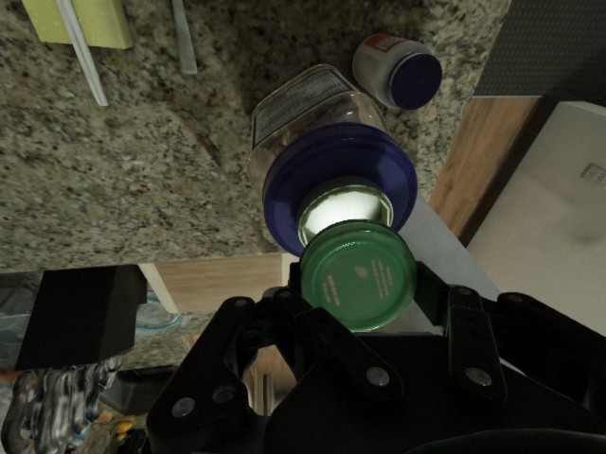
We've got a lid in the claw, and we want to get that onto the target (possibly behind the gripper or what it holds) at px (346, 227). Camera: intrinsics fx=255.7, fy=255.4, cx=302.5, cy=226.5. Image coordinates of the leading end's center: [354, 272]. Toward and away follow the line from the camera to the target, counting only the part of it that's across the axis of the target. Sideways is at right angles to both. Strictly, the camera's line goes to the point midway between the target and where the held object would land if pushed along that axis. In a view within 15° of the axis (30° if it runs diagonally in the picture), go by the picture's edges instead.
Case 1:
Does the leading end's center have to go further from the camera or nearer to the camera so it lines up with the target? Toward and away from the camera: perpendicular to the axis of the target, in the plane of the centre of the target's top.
Nearer

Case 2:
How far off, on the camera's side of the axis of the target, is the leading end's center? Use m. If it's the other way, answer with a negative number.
-0.009

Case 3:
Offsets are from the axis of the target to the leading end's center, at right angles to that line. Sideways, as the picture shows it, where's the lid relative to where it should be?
Too far left

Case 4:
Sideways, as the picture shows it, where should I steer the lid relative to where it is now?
Further right

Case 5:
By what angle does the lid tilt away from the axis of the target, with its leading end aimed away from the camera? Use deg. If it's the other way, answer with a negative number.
23

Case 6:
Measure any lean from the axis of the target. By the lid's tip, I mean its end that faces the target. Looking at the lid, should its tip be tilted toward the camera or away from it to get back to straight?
toward
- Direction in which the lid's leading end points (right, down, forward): [0.00, -0.33, 0.94]
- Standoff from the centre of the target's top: 0.031 m
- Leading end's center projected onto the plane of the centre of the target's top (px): [342, 239]
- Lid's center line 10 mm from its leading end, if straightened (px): [358, 285]
